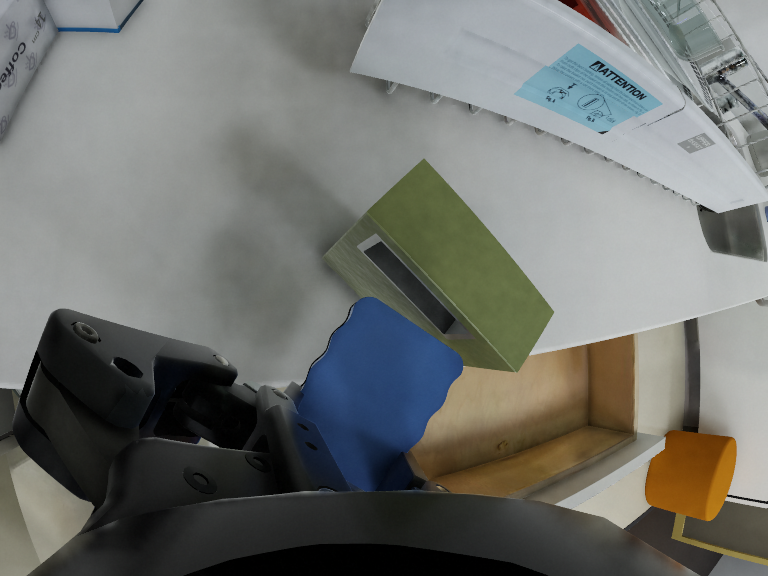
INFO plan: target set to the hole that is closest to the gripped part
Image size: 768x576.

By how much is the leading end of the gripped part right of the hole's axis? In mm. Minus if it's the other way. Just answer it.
8.6
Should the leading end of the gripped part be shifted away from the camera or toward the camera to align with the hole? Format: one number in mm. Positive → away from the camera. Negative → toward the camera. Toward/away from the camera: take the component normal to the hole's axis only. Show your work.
Leading end at (413, 326), hole at (415, 291)
Gap along the axis ≈ 10.5 mm
Pushed straight in, it lands at (427, 308)
Its miss has a component of 4.5 px away from the camera
Scale that way ≈ 0.85 px/mm
Offset = 4.5 / 0.85 = 5.3 mm
Answer: -5.3
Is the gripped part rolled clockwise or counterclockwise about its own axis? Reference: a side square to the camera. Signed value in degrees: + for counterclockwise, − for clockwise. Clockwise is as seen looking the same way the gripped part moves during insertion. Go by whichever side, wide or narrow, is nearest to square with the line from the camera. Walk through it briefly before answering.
Across its leading end, its midline runs from (367, 295) to (456, 355)
Square to the camera, that would run from (367, 297) to (459, 355)
So it's rolled about 10° clockwise
Answer: -10
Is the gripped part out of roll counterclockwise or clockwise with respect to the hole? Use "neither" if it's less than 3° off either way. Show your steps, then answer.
Across its leading end, its midline runs from (367, 295) to (456, 355)
Matched to the hole, that would run from (369, 294) to (452, 354)
So it's rolled about 9° counterclockwise
Answer: counterclockwise
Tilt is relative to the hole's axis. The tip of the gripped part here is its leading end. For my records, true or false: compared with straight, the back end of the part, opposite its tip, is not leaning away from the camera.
False
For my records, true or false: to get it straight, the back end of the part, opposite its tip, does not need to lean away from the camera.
True
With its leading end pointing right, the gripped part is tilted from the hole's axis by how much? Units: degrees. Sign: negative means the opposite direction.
-7
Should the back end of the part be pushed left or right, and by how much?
Left, 7°
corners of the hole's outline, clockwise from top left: (363, 251), (380, 239), (469, 334), (443, 334)
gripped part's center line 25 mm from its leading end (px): (380, 376)
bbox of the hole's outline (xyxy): [363, 239, 469, 334]
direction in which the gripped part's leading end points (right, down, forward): [0.54, -0.81, 0.20]
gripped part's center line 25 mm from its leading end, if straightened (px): (375, 371)
